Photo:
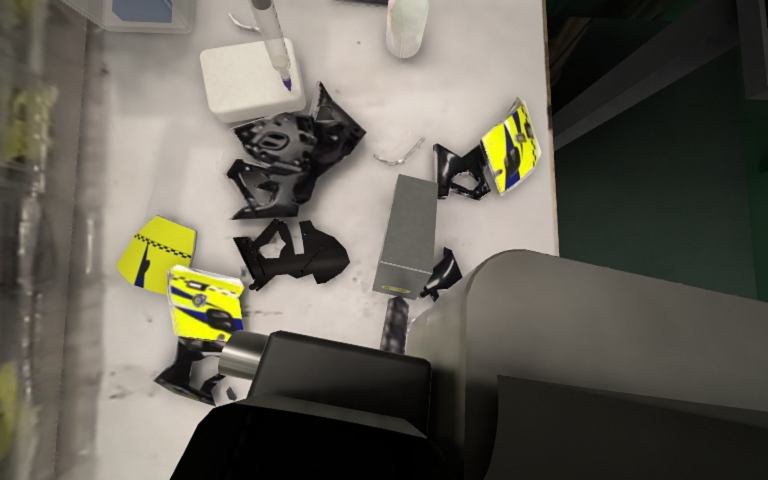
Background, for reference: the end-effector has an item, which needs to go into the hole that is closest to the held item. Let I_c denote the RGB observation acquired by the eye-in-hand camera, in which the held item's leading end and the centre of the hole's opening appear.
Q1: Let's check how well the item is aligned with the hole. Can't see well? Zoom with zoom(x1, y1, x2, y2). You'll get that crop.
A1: zoom(360, 260, 460, 360)
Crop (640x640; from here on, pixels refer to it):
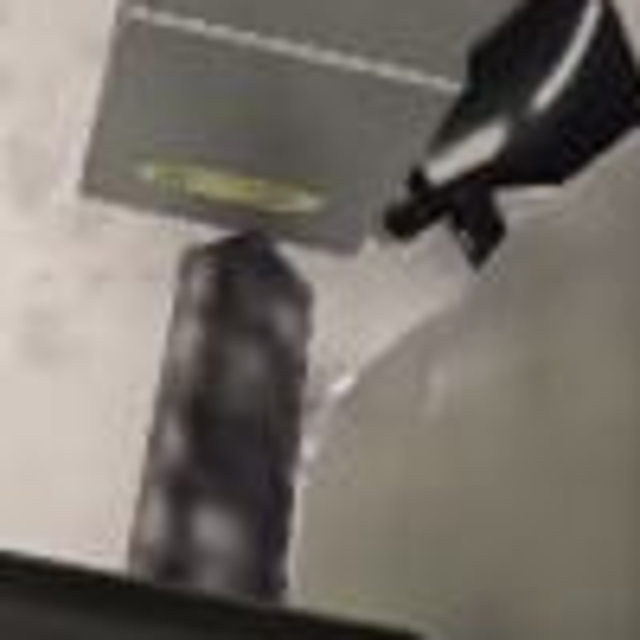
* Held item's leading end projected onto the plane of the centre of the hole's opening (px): (249, 226)

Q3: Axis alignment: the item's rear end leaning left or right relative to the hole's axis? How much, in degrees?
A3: Right, 1°
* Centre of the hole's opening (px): (233, 187)

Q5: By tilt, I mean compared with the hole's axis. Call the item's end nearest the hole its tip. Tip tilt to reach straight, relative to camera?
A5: 4° away from the camera.

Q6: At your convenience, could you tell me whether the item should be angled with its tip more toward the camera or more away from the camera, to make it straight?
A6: Away
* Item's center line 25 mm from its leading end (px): (209, 534)
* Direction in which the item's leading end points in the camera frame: [0.15, -0.83, 0.54]
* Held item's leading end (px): (249, 227)

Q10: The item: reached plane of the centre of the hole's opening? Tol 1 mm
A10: Yes

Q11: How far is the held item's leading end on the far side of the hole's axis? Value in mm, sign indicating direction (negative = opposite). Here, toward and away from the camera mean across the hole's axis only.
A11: 6.7
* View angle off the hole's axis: 63°
